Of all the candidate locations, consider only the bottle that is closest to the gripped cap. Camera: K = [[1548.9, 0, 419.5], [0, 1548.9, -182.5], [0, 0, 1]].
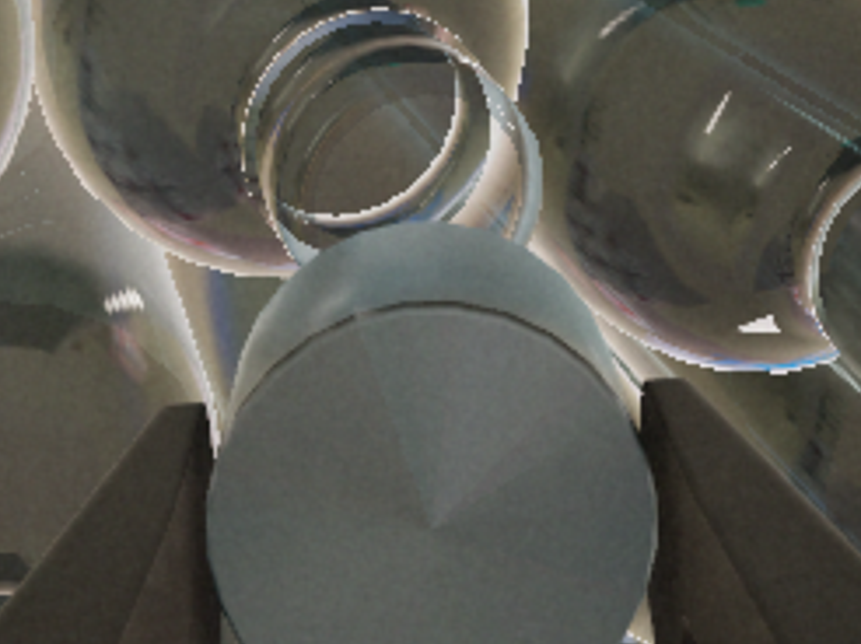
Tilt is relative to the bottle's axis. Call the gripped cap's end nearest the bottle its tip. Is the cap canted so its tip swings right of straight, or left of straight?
Right

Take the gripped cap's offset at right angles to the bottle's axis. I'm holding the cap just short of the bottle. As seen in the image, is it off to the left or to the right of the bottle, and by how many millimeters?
To the left, 8.7 mm

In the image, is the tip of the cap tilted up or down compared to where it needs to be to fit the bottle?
down

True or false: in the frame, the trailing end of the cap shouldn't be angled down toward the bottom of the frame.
False

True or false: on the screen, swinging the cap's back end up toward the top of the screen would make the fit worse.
True

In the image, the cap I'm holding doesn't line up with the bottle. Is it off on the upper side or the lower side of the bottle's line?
lower
